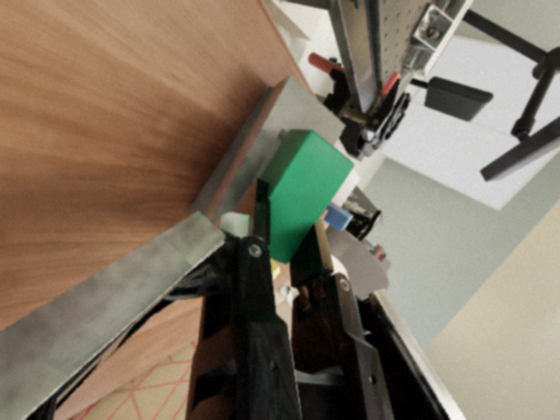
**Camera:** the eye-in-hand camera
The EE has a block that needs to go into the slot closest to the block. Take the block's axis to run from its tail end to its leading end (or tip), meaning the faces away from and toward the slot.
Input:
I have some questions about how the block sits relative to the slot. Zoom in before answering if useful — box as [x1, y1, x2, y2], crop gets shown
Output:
[210, 80, 390, 260]
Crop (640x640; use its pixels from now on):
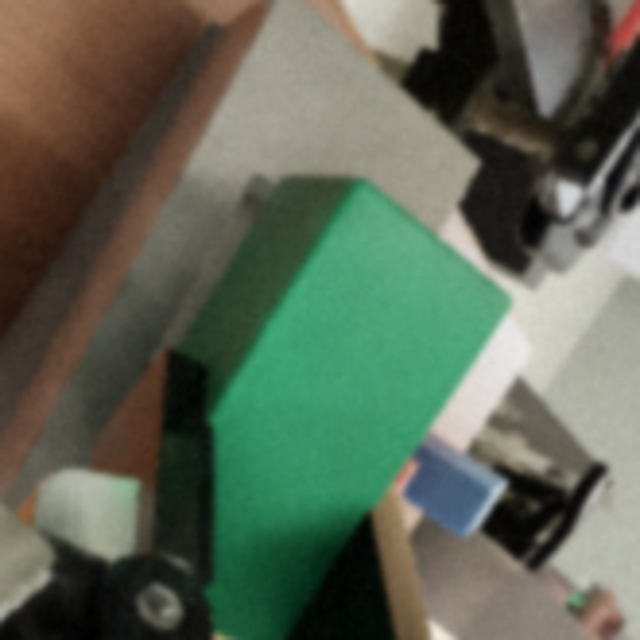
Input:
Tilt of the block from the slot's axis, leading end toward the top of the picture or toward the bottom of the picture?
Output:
up
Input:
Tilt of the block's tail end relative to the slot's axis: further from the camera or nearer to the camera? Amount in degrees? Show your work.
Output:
If it were straight, the block would be seen about 24° from end-on
It's seen about 22° from end-on
Its tail end leans 24 - 22 = 2° nearer to the camera, so its leading end points further from the camera
Answer: nearer, 2 degrees
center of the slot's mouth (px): (237, 378)
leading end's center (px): (252, 385)
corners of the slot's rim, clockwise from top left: (255, 169), (385, 268), (220, 563), (75, 498)
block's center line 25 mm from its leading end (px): (304, 434)
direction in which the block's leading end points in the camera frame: [-0.27, -0.35, 0.89]
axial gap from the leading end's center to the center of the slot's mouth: 7.4 mm
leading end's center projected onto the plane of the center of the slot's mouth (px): (235, 378)
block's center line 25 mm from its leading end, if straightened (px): (323, 414)
